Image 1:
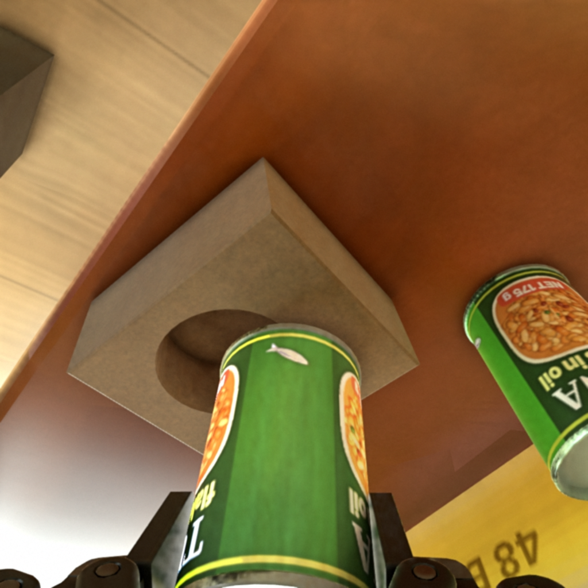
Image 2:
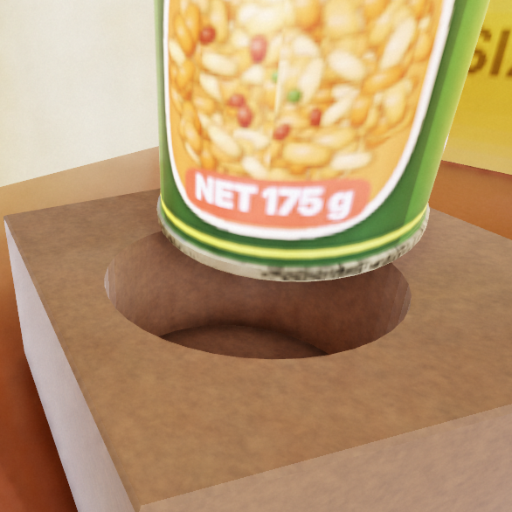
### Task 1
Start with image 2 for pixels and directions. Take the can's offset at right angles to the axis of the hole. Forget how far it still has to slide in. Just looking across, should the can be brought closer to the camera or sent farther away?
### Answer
closer
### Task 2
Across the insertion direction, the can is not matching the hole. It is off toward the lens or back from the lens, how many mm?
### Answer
Back from the lens, 23.0 mm.
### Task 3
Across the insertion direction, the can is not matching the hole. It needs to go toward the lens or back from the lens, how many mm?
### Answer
Toward the lens, 23.0 mm.
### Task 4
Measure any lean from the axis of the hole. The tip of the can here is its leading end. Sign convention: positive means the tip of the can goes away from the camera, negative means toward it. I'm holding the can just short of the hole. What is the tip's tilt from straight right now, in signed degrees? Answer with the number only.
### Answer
9
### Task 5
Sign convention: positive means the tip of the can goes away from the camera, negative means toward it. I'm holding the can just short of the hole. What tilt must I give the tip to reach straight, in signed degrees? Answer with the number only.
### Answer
-9
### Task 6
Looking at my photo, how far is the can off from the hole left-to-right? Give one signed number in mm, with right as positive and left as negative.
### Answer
+5.4 mm
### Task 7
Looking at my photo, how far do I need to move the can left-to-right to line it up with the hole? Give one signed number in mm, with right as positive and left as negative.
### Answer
-5.4 mm
